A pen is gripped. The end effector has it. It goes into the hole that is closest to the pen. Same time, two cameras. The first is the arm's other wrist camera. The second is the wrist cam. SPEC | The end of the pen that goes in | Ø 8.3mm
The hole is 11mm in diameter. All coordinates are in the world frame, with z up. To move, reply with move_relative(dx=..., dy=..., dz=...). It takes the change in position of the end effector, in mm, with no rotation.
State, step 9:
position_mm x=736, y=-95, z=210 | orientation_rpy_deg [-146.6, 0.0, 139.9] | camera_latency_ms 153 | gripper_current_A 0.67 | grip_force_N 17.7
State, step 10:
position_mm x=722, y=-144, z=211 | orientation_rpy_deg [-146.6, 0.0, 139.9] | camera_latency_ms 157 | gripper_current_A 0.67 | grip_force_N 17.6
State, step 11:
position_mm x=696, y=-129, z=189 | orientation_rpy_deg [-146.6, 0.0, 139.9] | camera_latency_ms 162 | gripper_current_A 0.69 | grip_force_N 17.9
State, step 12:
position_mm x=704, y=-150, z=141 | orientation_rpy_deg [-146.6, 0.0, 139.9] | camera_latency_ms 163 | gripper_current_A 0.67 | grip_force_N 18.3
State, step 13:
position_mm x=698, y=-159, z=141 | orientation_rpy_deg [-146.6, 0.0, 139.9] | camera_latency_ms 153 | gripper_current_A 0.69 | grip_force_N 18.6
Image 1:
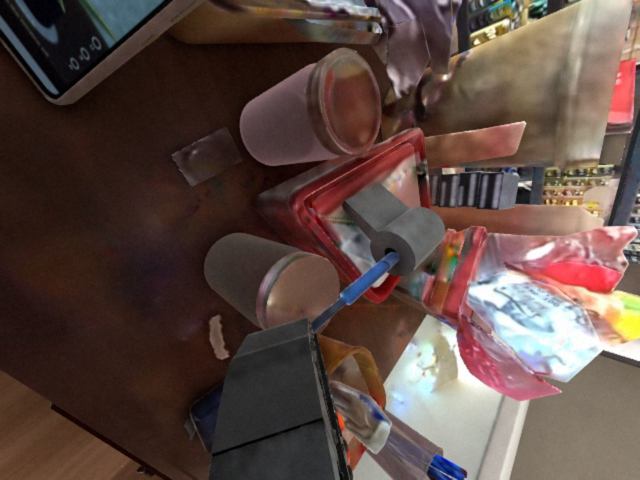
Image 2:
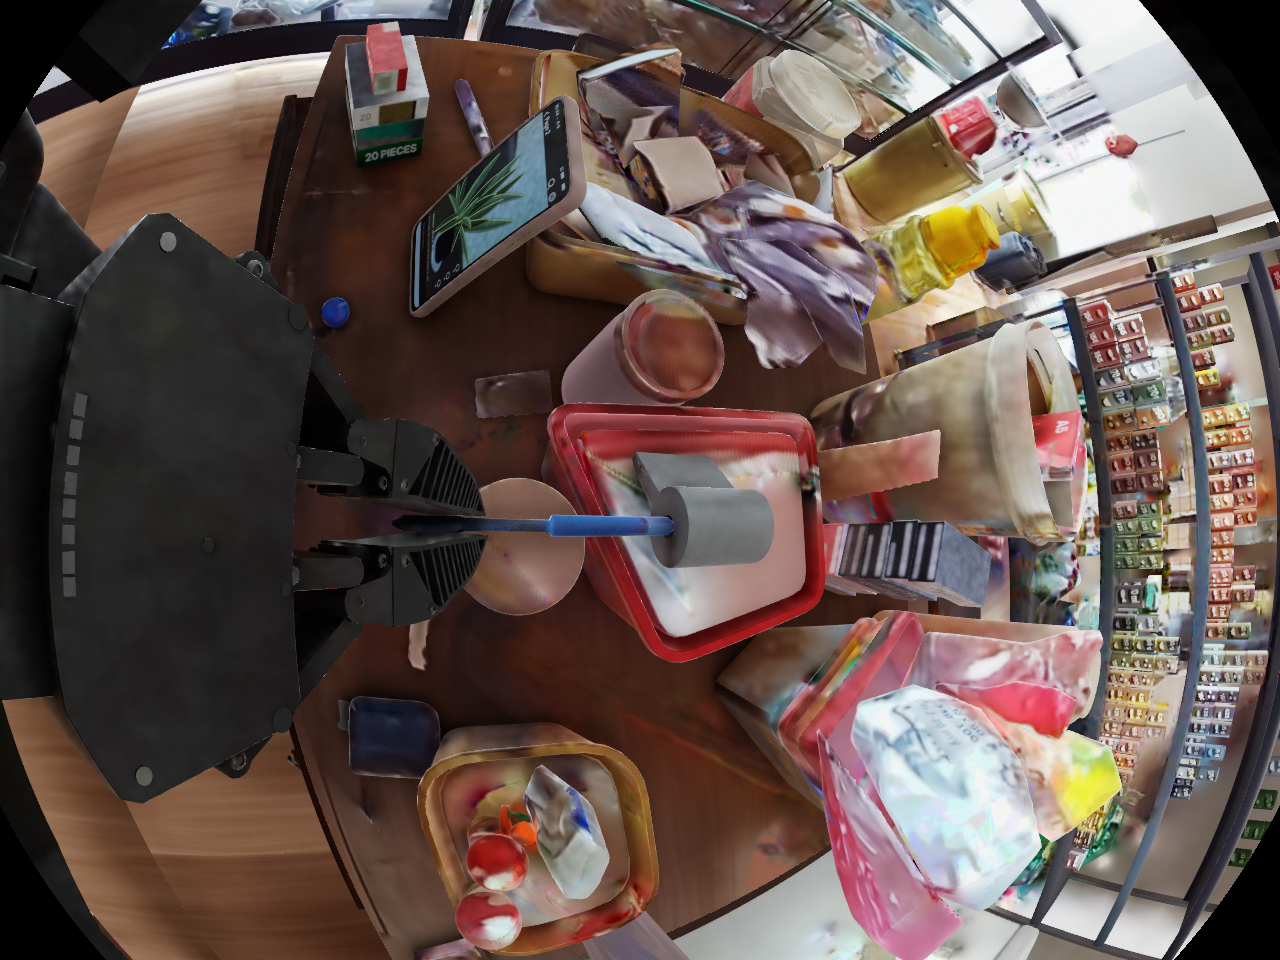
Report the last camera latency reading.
153 ms

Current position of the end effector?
x=698, y=-159, z=141

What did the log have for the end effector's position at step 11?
x=696, y=-129, z=189

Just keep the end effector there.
move_relative(dx=0, dy=0, dz=0)
